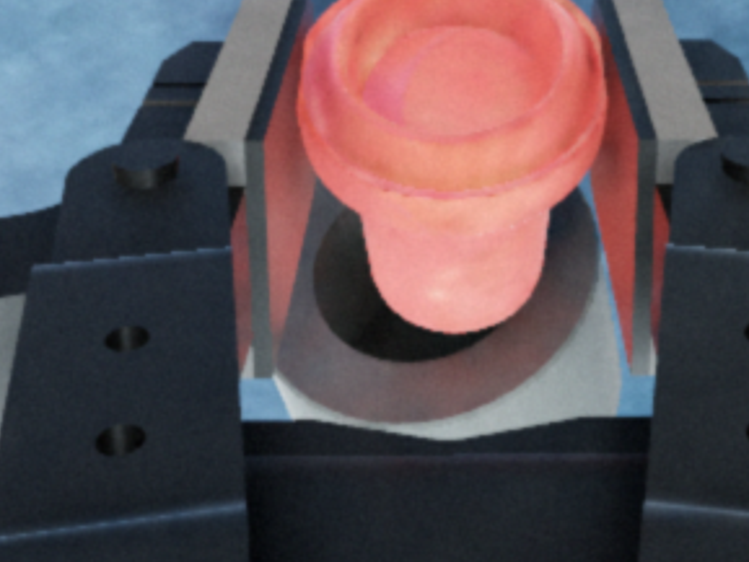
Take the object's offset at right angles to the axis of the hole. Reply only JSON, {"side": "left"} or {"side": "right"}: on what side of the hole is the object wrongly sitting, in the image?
{"side": "right"}
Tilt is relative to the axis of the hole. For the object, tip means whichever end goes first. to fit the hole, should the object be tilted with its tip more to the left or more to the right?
right
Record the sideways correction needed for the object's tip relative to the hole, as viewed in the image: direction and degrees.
Right, 8.4°
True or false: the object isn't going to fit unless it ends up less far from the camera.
False
